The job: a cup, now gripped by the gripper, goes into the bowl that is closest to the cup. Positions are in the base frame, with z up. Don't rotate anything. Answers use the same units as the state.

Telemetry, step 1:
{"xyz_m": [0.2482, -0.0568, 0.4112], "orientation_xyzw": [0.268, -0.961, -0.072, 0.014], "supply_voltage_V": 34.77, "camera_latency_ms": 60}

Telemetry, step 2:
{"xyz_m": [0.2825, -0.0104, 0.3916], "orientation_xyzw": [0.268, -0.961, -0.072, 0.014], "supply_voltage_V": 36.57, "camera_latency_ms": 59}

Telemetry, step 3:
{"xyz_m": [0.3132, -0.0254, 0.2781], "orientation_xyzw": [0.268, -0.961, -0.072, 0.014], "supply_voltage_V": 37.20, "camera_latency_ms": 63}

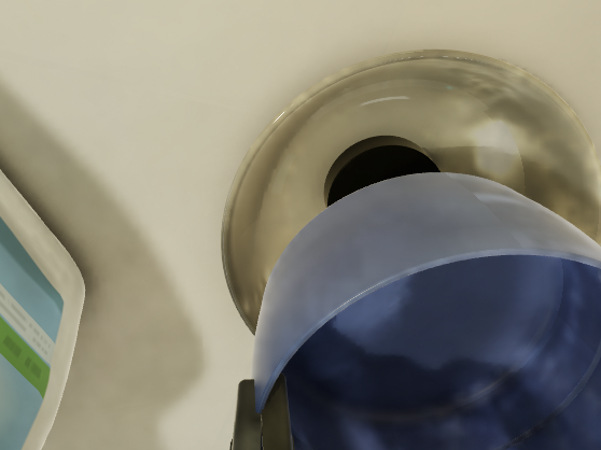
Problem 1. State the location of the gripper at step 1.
[0.2482, -0.0568, 0.4112]
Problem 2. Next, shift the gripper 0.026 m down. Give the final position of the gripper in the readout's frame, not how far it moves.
[0.3132, -0.0254, 0.2521]
